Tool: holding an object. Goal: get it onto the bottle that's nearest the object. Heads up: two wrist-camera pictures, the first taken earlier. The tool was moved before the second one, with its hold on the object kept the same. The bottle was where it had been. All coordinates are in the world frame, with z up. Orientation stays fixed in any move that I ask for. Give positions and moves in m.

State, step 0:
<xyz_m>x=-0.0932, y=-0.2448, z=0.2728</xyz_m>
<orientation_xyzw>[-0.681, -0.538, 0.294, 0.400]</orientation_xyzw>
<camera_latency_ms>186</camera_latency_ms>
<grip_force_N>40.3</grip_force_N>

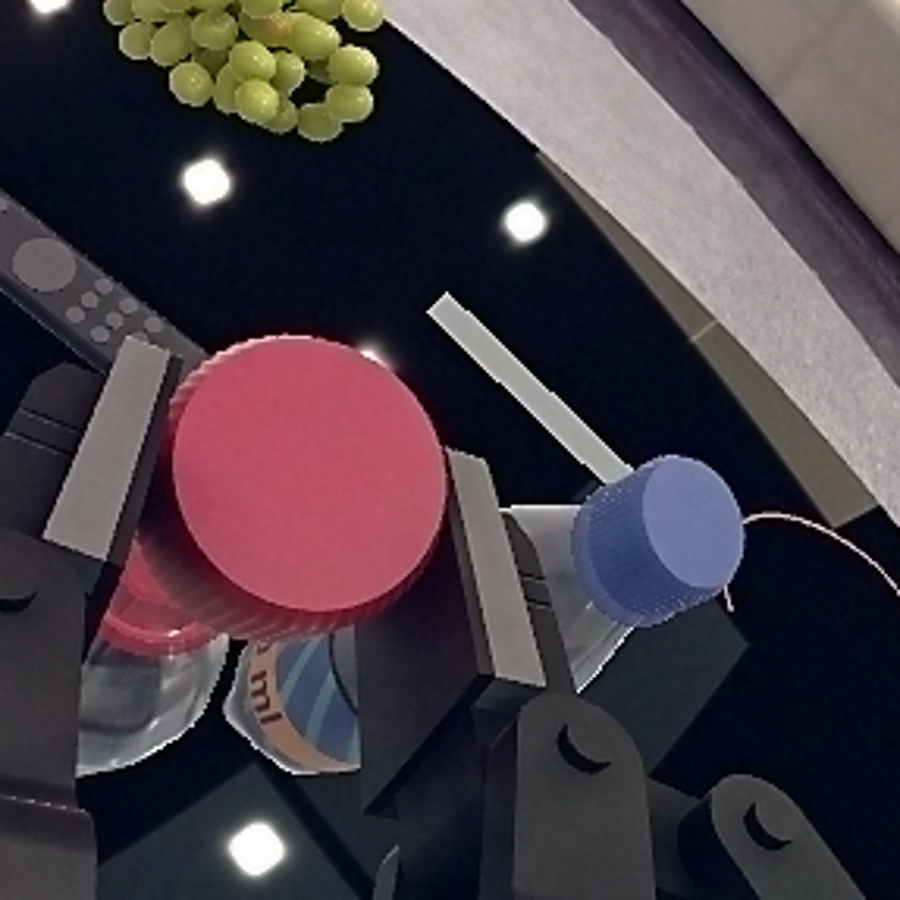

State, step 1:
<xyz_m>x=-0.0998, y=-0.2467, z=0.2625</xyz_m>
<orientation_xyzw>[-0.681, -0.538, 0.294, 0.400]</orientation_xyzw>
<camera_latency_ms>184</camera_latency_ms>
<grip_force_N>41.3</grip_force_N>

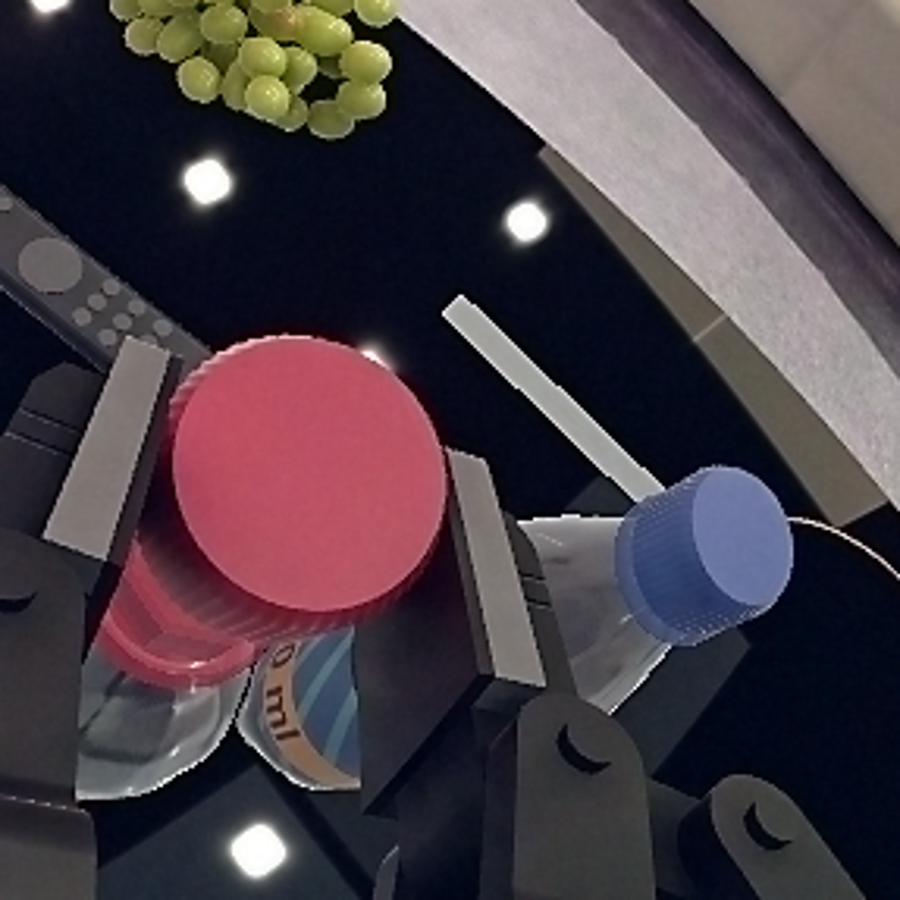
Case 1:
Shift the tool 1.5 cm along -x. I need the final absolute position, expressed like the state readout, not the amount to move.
x=-0.1148, y=-0.2467, z=0.2625
